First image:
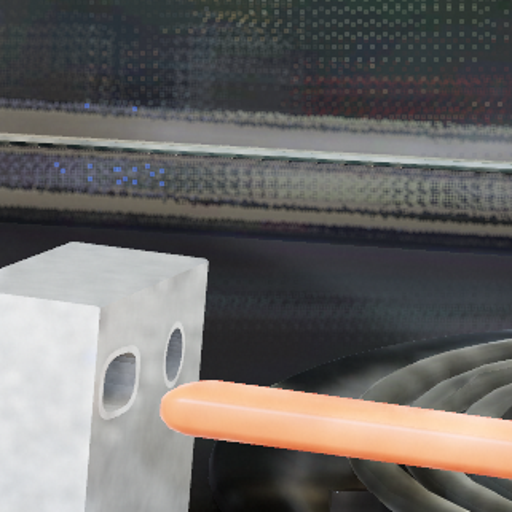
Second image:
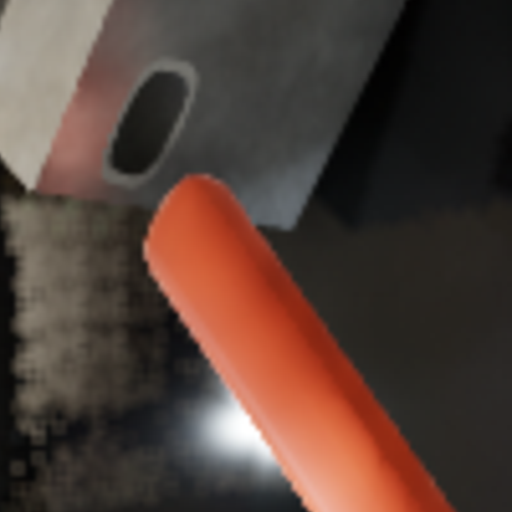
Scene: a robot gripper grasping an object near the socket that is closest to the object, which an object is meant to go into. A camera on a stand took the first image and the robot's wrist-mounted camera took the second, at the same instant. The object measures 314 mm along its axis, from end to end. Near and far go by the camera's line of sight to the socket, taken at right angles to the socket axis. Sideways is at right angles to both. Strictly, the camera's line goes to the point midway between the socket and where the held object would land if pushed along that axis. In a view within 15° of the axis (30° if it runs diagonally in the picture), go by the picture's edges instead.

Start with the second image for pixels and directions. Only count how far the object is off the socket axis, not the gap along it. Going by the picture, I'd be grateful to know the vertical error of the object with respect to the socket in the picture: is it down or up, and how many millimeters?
Down, 6.3 mm
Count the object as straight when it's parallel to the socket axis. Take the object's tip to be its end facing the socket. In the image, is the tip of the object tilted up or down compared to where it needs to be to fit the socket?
up
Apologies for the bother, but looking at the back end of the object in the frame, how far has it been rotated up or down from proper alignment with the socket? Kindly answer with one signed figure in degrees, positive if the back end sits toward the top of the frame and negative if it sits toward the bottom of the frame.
-8°
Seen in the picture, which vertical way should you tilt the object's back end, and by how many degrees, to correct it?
Up, 8°
